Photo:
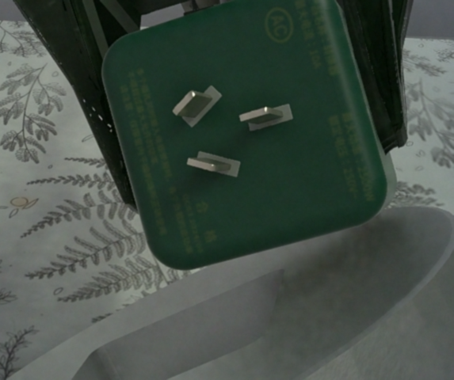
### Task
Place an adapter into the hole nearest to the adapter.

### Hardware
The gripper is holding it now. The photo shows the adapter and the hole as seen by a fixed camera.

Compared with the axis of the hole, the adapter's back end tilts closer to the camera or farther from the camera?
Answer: farther
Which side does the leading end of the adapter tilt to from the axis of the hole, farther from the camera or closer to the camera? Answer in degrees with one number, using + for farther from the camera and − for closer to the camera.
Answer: -8
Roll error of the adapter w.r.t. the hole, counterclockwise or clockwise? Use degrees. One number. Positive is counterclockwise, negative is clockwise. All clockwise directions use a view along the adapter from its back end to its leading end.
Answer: 0
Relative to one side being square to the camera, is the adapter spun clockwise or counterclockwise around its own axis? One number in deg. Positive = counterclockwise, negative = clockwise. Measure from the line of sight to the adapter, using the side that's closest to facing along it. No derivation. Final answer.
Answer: -9
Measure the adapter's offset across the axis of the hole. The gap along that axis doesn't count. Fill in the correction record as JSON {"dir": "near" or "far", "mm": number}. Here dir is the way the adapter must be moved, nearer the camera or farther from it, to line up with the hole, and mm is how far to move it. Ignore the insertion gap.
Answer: {"dir": "near", "mm": 8}
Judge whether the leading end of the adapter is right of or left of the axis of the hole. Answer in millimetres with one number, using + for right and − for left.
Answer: +38
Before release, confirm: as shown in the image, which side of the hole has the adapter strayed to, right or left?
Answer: Right
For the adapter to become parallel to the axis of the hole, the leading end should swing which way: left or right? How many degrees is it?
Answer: right, 11°
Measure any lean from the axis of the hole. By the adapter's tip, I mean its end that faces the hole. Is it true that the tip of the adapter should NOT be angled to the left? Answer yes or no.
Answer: yes
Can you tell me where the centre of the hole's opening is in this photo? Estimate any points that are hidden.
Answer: (167, 344)
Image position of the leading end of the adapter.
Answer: (288, 240)
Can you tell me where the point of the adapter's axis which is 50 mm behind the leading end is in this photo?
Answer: (235, 49)
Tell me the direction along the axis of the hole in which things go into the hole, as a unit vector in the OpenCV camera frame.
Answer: [0.45, 0.89, 0.09]
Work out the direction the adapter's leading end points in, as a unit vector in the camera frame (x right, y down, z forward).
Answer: [0.26, 0.96, -0.04]
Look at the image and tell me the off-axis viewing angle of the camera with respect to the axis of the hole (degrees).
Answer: 77°
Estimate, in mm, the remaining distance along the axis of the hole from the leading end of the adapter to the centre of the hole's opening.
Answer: 8 mm
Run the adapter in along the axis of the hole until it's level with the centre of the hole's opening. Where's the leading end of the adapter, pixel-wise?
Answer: (302, 270)
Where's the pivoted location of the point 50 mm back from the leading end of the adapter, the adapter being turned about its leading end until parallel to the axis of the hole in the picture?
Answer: (199, 61)
